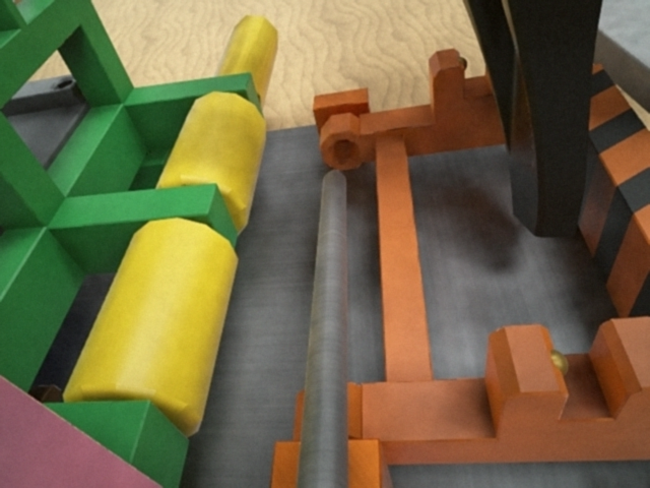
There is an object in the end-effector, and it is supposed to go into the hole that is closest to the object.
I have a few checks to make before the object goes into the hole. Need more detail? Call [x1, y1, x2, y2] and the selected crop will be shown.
[220, 110, 390, 280]
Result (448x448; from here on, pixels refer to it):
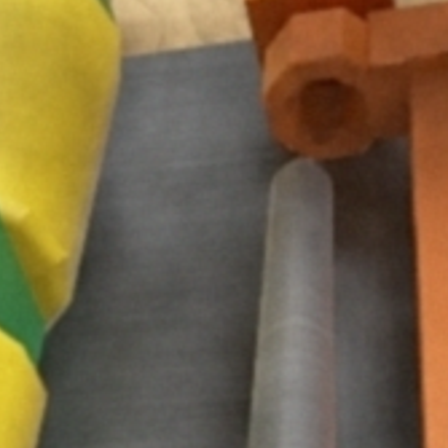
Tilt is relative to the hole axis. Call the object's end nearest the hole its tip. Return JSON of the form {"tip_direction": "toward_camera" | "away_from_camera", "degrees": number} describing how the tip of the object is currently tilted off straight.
{"tip_direction": "away_from_camera", "degrees": 14}
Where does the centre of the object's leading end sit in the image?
(302, 168)
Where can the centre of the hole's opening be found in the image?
(326, 110)
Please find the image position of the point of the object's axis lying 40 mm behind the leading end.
(293, 392)
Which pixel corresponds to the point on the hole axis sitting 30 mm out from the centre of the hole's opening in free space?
(320, 311)
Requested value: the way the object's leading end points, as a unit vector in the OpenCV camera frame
[0.03, -0.54, 0.84]
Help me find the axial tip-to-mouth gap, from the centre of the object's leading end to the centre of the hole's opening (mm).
9.4 mm
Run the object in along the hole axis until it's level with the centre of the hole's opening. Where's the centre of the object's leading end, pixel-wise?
(305, 112)
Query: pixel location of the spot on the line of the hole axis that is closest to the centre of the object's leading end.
(324, 166)
